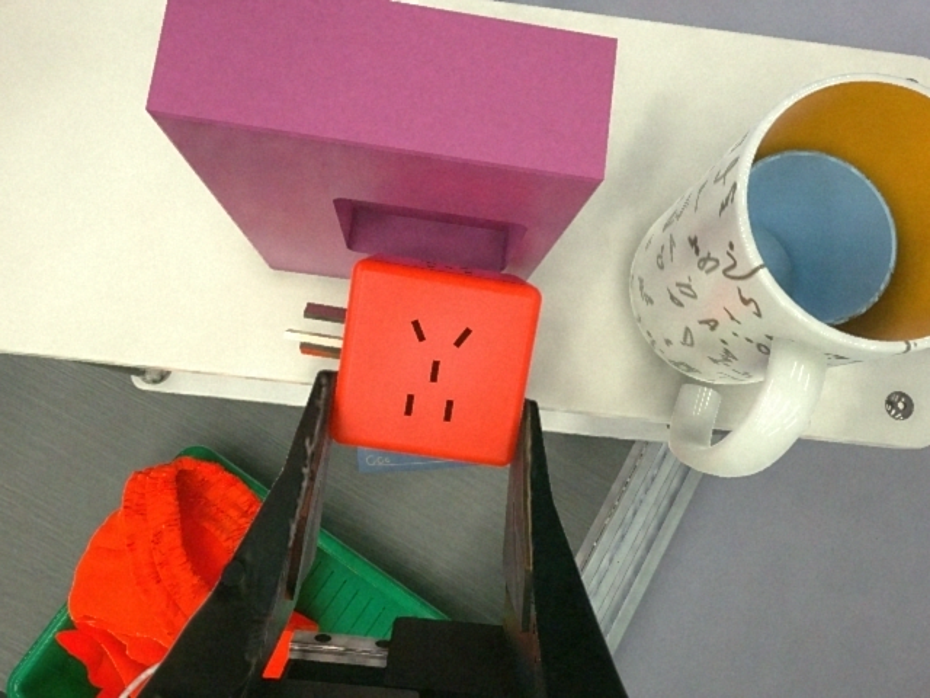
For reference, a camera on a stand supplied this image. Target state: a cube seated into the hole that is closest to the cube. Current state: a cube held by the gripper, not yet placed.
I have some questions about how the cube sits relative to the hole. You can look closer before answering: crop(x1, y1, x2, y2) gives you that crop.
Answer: crop(240, 130, 650, 540)
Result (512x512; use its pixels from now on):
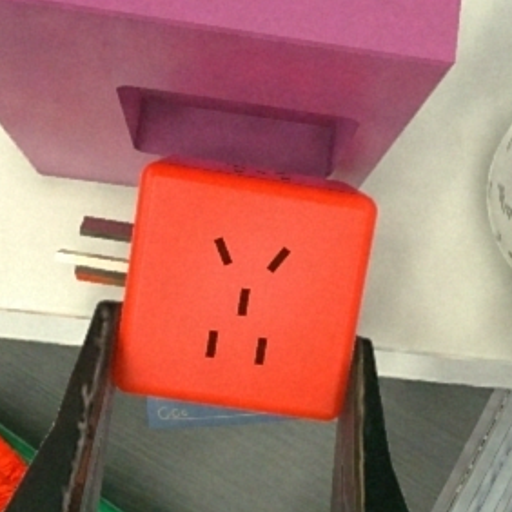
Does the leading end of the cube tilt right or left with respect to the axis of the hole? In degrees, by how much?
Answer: 1 deg right
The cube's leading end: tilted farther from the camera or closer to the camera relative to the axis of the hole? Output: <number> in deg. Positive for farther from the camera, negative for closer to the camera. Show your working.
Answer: If it were straight, the cube would be seen about 75° from end-on
It's seen about 93° from end-on
Its tail end leans 93 - 75 = 18° farther from the camera, so its leading end points closer to the camera
Answer: -18
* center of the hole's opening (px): (235, 137)
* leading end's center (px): (261, 171)
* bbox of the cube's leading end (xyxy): [146, 152, 377, 196]
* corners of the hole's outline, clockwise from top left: (114, 83), (363, 119), (329, 179), (134, 151)
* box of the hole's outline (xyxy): [114, 83, 363, 179]
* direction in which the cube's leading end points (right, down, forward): [0.16, -0.97, -0.16]
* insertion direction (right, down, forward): [0.12, -0.98, 0.14]
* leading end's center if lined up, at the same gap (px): (231, 167)
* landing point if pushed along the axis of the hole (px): (265, 142)
